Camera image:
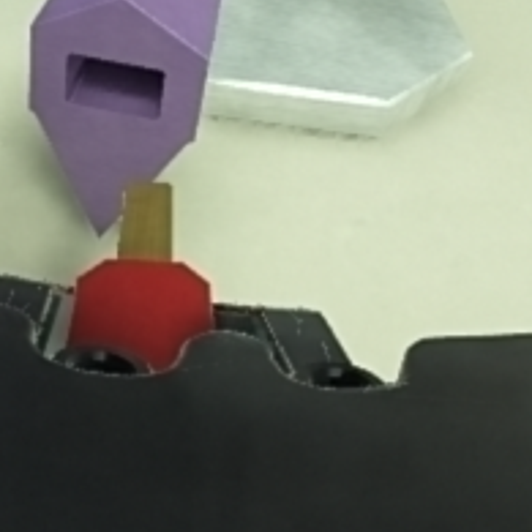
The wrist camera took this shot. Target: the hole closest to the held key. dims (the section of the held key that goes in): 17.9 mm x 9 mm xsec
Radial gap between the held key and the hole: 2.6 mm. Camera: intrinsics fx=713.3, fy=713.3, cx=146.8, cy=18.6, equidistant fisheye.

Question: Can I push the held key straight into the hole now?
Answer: No. Tilt the held key's rear end 5° left and 11° farther from the camera, pivoting on its leading end. Turn it 6° clockwise, as seen from its rear end. Move the held key 13.4 mm left and 4.9 mm farther from the camera. Then guide it straight in.
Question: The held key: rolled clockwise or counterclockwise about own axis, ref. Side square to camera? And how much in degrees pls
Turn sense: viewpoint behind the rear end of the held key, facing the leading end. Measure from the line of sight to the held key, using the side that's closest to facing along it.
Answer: 1° counterclockwise
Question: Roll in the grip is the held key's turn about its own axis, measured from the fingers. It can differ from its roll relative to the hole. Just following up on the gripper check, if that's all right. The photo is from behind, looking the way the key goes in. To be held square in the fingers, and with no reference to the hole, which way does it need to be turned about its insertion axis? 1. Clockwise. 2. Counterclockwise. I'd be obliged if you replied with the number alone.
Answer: 1
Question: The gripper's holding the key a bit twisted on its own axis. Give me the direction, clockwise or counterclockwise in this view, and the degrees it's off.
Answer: Counterclockwise, 6°
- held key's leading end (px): (149, 184)
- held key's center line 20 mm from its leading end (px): (145, 247)
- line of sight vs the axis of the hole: 36°
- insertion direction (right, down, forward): [0.17, -0.47, 0.87]
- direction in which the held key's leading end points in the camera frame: [0.03, -0.32, 0.95]
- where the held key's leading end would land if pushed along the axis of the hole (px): (174, 88)
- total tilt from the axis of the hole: 13°
